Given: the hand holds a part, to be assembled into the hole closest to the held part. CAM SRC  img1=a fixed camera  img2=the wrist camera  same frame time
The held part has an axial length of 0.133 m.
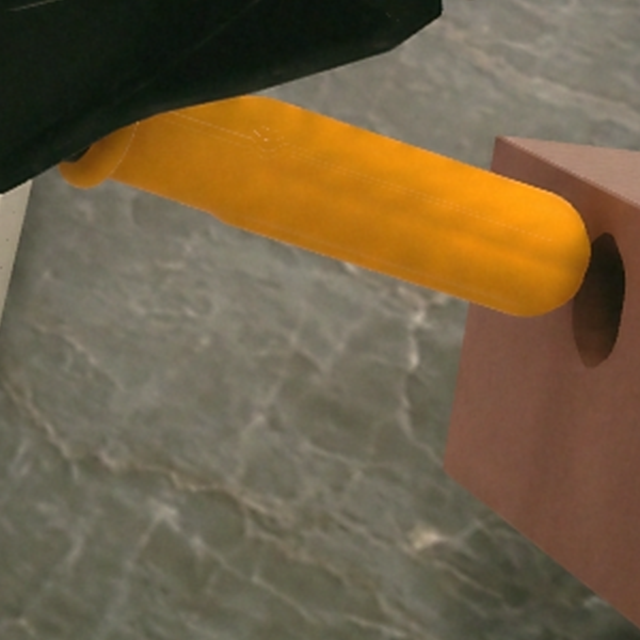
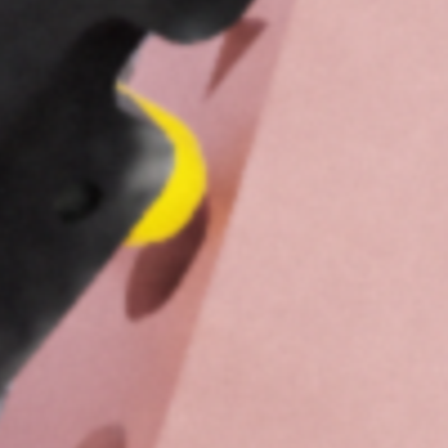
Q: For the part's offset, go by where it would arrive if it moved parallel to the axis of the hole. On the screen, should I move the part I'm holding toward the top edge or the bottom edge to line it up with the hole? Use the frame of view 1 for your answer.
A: bottom
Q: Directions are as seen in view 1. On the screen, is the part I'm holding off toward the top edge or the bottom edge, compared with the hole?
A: top
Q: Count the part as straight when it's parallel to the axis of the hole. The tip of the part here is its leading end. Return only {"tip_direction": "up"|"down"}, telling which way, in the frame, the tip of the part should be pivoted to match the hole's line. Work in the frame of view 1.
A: {"tip_direction": "up"}
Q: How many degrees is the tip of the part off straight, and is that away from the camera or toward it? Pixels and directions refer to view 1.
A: 8.0°, away from the camera
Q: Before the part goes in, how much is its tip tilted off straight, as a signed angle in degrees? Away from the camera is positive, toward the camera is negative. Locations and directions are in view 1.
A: +8.0°
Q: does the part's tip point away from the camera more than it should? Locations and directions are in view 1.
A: yes
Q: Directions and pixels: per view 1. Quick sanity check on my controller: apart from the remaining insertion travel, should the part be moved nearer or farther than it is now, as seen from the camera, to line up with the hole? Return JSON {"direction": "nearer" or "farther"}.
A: {"direction": "nearer"}
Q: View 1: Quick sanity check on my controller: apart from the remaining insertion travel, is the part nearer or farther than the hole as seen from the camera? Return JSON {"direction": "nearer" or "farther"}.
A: {"direction": "farther"}
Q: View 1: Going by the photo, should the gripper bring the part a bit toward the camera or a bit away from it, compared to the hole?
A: A bit toward the camera, 5 mm.
